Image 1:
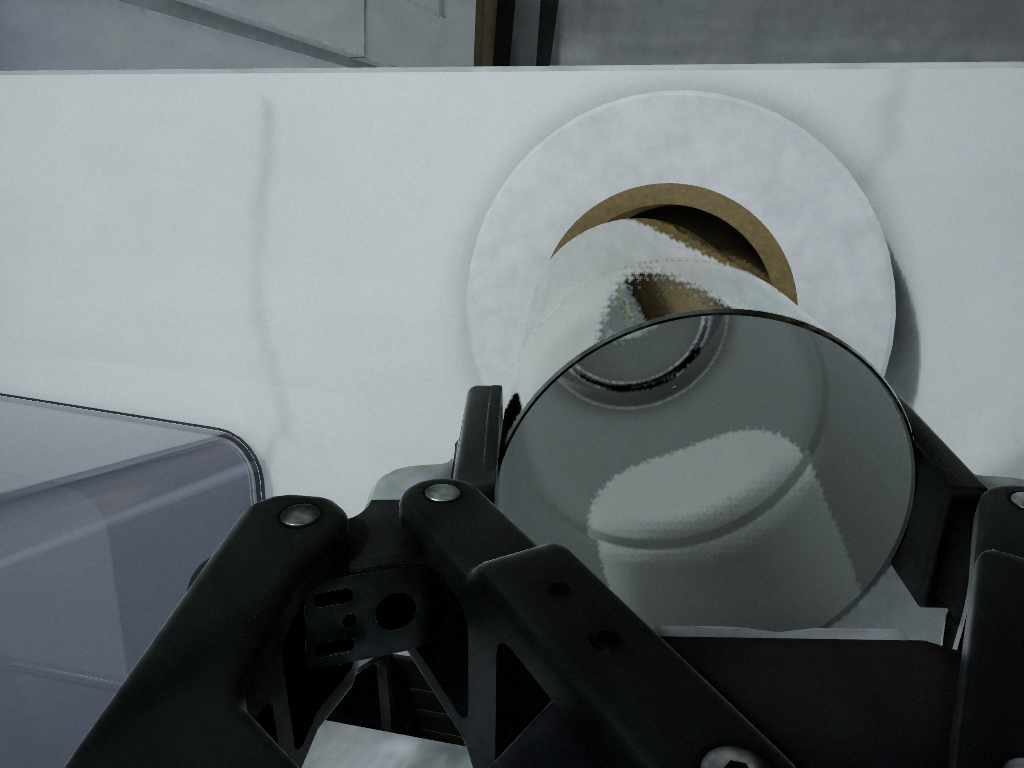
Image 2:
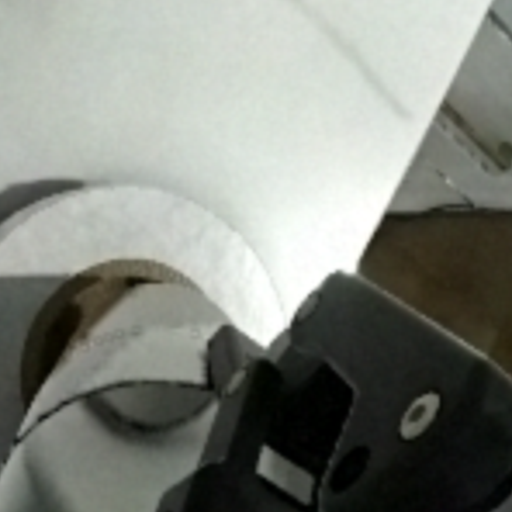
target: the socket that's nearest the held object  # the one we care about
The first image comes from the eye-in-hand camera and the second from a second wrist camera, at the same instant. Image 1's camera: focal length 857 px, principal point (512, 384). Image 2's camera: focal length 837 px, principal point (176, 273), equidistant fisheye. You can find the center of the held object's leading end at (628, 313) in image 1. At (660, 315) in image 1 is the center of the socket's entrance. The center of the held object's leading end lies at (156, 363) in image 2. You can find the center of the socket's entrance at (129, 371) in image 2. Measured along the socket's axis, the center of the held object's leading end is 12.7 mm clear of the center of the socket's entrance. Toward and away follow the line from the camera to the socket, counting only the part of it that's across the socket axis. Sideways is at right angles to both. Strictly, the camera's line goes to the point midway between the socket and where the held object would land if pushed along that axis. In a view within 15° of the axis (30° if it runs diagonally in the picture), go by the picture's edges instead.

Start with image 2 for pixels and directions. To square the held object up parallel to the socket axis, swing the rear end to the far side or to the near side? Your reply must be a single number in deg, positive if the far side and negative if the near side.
15

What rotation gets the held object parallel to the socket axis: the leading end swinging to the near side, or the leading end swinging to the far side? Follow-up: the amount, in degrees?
near side, 15°

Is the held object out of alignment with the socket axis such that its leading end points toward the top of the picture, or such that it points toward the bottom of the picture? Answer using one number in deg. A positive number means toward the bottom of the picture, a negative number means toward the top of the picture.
-20

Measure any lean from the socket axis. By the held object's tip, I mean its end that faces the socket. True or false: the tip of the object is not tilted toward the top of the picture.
False

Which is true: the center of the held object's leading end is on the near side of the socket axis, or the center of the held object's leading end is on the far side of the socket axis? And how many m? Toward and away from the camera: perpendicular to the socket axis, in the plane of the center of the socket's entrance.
far side, 0.002 m

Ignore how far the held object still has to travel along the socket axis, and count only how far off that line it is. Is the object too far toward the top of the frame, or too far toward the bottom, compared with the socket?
Too far toward the top

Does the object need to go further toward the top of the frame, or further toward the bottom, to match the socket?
Further toward the bottom
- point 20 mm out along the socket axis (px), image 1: (643, 323)
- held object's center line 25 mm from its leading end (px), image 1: (641, 346)
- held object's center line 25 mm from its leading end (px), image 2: (157, 396)
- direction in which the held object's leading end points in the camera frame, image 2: [-0.03, -0.26, 0.96]
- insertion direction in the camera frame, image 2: [-0.40, -0.05, 0.92]
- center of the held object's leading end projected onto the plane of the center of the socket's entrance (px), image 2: (141, 357)
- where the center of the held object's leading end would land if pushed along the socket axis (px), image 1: (639, 308)

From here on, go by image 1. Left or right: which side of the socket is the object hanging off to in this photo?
left
